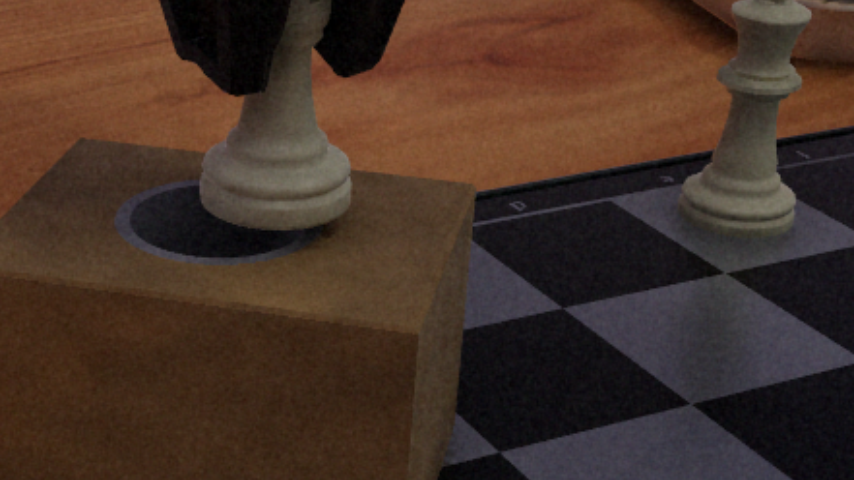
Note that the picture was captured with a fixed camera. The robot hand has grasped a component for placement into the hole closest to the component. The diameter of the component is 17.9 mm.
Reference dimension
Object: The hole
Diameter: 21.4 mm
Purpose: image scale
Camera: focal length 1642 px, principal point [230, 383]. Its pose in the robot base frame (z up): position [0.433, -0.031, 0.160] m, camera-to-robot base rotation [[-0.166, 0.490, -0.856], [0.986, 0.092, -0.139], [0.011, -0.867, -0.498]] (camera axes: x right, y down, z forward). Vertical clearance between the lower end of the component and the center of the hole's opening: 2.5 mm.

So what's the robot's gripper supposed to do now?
Move the component 0.67 cm left. Then guide it straight in.
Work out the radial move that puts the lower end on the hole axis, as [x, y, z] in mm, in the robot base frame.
[1.1, -6.6, 0.0]
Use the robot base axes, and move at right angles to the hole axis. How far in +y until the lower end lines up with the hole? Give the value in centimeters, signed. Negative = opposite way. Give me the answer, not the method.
-0.66
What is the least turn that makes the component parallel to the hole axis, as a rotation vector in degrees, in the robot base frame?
[0, 0, 0]
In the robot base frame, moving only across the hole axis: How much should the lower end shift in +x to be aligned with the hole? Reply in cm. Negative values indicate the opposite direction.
0.11
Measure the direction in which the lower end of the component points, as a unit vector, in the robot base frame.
[0.01, 0.00, -1.00]
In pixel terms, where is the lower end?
[275, 200]
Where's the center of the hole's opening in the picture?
[218, 219]
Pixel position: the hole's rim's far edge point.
[220, 184]
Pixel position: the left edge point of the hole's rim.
[129, 217]
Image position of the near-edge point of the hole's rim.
[216, 258]
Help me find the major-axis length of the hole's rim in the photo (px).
178 px
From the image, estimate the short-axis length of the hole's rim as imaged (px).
73 px
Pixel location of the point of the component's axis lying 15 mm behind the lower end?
[279, 79]
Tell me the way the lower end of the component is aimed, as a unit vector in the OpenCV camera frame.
[-0.02, 0.87, 0.49]
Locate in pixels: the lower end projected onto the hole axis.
[219, 200]
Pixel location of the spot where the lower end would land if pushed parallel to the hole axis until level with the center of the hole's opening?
[274, 220]
